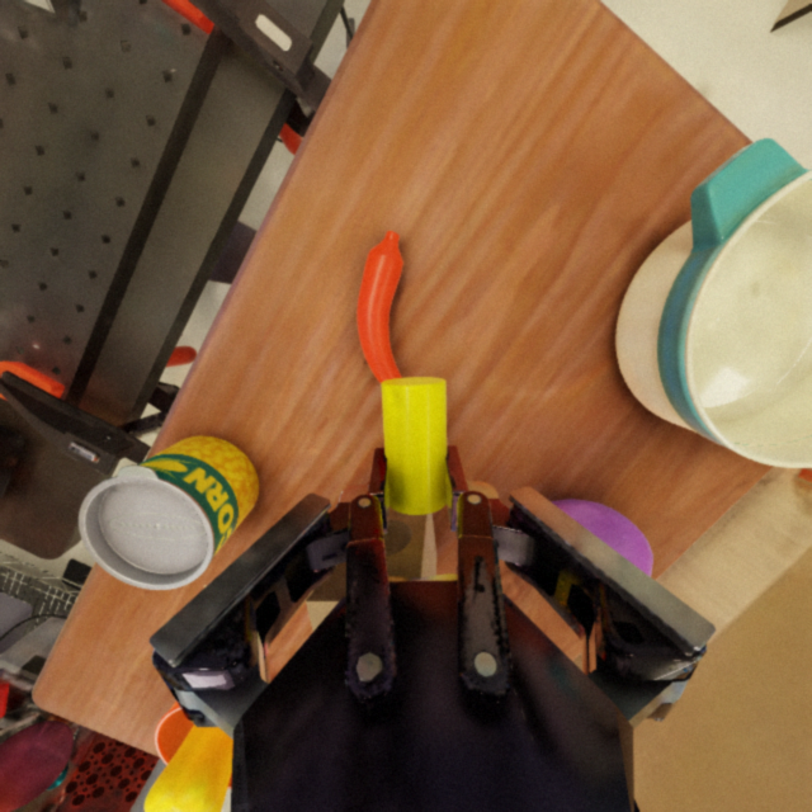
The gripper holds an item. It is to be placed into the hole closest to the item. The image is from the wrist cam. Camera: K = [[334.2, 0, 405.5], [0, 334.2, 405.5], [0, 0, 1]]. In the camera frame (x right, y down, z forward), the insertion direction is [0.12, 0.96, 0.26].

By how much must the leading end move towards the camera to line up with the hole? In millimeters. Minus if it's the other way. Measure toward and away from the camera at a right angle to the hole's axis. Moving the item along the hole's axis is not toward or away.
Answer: -6.1
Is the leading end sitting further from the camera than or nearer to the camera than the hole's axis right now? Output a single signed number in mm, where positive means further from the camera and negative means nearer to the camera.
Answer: -6.1
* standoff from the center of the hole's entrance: 21.9 mm
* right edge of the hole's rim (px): x=411, y=532
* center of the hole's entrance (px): x=382, y=537
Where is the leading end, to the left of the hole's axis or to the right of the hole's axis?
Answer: right
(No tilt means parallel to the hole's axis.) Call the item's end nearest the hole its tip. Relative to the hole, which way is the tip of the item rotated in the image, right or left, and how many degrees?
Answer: Left, 5 degrees
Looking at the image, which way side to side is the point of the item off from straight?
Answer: Left
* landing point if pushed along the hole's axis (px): x=422, y=537
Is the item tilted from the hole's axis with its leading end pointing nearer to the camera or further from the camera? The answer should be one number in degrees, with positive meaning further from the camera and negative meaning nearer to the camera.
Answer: -3
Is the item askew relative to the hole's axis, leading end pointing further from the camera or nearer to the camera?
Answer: nearer
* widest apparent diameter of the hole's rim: 59 px
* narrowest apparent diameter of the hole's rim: 36 px
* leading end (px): x=417, y=499
